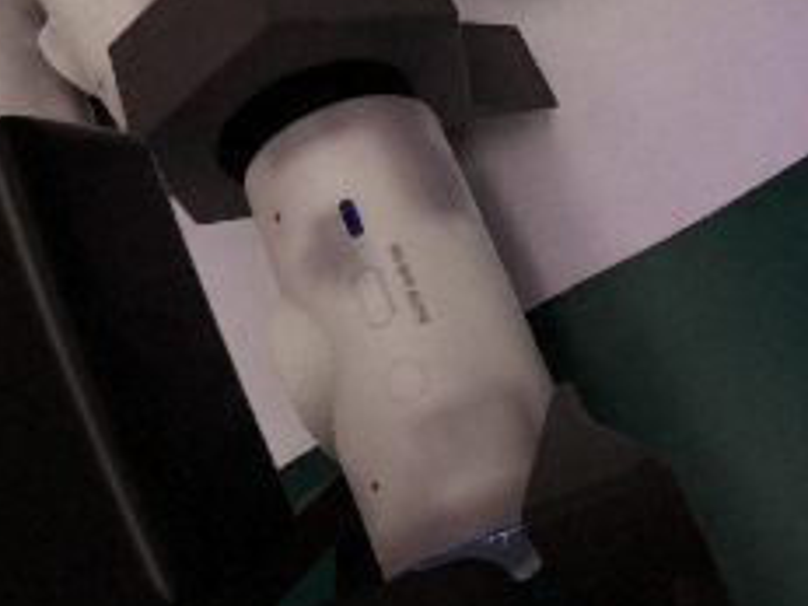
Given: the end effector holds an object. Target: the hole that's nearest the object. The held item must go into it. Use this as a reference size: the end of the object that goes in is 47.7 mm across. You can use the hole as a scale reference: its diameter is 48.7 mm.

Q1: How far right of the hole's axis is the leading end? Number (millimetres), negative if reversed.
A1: 3.0

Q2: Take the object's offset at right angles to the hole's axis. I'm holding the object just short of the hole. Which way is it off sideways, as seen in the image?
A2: Right.

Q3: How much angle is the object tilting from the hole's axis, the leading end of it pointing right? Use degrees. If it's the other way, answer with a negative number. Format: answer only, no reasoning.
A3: 0.7

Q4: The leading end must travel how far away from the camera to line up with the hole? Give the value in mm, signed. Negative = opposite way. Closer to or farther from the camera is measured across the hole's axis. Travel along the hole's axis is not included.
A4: -5.7

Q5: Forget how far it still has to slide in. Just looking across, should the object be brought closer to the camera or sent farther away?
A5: closer
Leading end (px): [340, 154]
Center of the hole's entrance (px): [316, 127]
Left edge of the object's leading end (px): [246, 192]
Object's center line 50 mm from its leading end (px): [416, 345]
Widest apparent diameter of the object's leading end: 203 px
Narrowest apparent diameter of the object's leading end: 96 px
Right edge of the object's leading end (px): [435, 117]
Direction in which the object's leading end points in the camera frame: [-0.36, -0.88, 0.30]
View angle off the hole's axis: 58.6°
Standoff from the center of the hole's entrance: 5.8 mm
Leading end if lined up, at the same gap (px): [324, 147]
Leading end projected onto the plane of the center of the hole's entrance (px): [332, 134]
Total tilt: 1.3°
